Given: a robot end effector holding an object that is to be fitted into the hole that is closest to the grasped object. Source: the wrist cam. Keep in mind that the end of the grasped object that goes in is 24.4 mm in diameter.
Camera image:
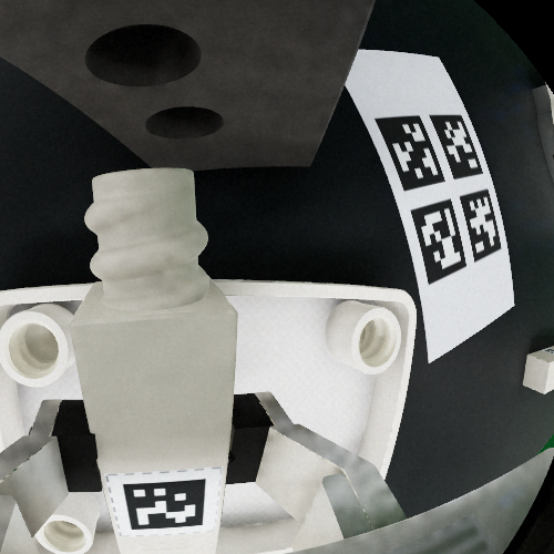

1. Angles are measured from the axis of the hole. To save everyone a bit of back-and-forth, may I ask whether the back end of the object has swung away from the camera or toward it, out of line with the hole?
Away

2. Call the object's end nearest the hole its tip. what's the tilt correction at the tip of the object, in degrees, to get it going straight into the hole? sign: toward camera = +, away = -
-13°

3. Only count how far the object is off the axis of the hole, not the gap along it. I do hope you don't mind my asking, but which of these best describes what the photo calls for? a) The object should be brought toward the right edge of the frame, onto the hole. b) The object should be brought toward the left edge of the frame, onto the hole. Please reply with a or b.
a
